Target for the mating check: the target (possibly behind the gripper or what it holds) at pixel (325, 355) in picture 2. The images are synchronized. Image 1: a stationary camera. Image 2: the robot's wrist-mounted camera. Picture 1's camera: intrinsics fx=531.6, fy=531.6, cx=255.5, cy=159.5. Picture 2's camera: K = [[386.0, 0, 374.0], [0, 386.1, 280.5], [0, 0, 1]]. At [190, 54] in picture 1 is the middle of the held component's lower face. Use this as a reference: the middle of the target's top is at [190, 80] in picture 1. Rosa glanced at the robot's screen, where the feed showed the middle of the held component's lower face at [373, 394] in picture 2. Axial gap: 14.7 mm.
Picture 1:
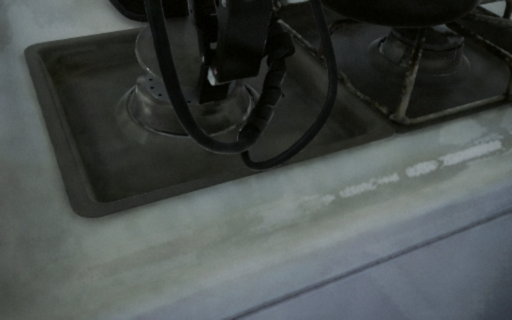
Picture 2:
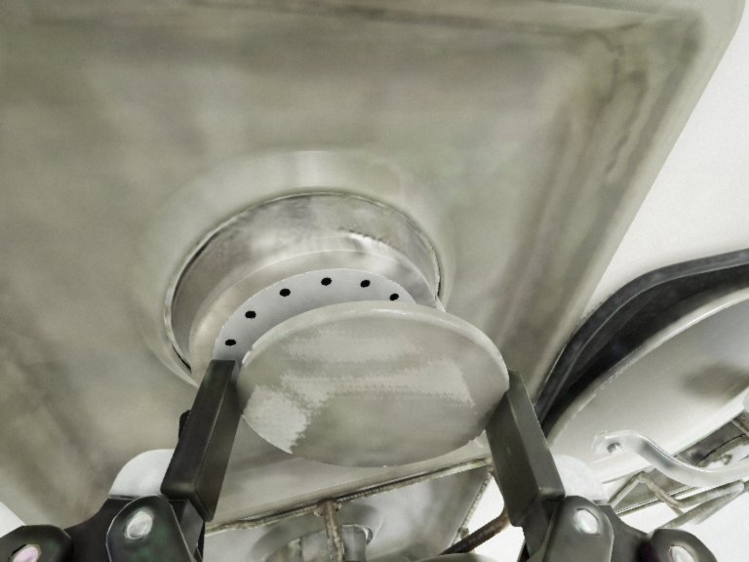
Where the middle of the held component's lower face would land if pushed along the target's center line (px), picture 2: [361, 359]
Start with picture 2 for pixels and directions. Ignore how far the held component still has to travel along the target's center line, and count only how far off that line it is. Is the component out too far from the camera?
Yes
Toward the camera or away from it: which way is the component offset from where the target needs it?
Away
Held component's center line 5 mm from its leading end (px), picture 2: [373, 408]
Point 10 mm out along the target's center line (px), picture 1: [190, 68]
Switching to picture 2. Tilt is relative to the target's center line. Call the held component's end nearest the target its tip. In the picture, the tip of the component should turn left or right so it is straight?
left
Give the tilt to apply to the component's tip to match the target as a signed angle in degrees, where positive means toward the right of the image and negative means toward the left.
-15°
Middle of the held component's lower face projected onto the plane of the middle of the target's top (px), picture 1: [191, 71]
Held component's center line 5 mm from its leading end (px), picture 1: [191, 49]
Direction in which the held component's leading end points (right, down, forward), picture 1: [-0.21, 0.61, 0.76]
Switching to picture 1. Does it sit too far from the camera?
Yes.
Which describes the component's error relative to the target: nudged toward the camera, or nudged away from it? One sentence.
It's nudged away from the camera.
